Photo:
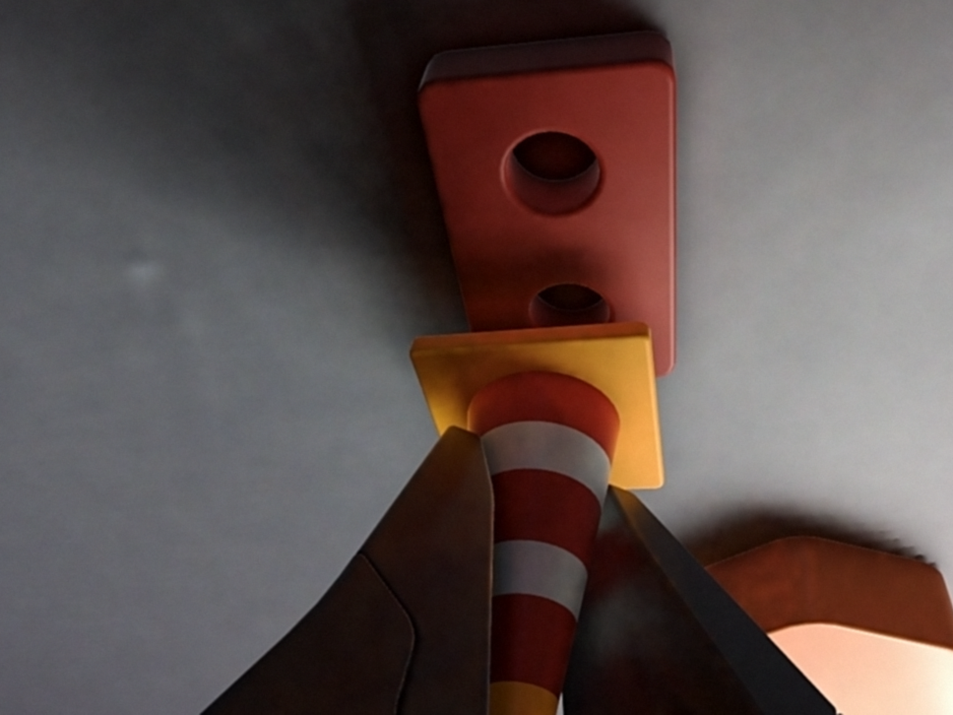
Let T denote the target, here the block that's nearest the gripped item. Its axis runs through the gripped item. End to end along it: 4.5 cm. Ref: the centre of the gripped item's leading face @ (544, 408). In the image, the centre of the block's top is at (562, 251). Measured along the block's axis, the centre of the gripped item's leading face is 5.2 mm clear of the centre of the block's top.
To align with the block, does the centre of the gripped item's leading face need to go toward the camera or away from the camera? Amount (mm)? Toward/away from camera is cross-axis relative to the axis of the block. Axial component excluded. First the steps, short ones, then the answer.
Leading end at (544, 408), block at (562, 251)
Gap along the axis ≈ 5.2 mm
Pushed straight on, it lands at (547, 378)
Its miss has a component of 127.7 px away from the camera
Scale that way ≈ 6.01 px/mm
Offset = 127.7 / 6.01 = 21.2 mm
Answer: Toward, 21.2 mm

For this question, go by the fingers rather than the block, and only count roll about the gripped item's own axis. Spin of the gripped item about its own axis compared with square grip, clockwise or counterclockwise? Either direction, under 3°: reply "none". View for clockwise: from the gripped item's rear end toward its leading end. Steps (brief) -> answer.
Across its leading end, its midline runs from (438, 413) to (657, 403)
Square in the fingers, that would run from (442, 369) to (641, 446)
So it's rolled about 35° counterclockwise
Answer: Counterclockwise

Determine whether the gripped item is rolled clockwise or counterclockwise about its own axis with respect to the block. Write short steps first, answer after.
Across its leading end, its midline runs from (438, 413) to (657, 403)
Matched to the block, that would run from (437, 411) to (657, 406)
So it's rolled about 2° counterclockwise
Answer: Counterclockwise

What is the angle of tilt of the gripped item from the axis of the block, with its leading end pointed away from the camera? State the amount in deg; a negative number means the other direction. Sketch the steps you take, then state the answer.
If it were straight, the gripped item would be seen about 49° from end-on
It's seen about 48° from end-on
Its rear end leans 49 - 48 = 1° toward the camera, so its leading end points away from the camera
Answer: 1

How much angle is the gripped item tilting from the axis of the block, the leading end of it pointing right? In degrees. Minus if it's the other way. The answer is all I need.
0

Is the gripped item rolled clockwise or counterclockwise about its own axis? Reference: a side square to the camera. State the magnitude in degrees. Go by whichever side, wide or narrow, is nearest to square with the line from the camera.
Counterclockwise, 12°

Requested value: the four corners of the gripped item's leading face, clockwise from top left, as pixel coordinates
(410, 335), (649, 318), (663, 473), (462, 479)

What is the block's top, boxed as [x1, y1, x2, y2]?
[409, 57, 679, 384]

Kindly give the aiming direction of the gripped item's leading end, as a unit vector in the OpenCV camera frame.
[0.11, -0.68, 0.72]

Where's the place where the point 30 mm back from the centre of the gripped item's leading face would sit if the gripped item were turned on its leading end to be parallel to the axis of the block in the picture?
(525, 634)
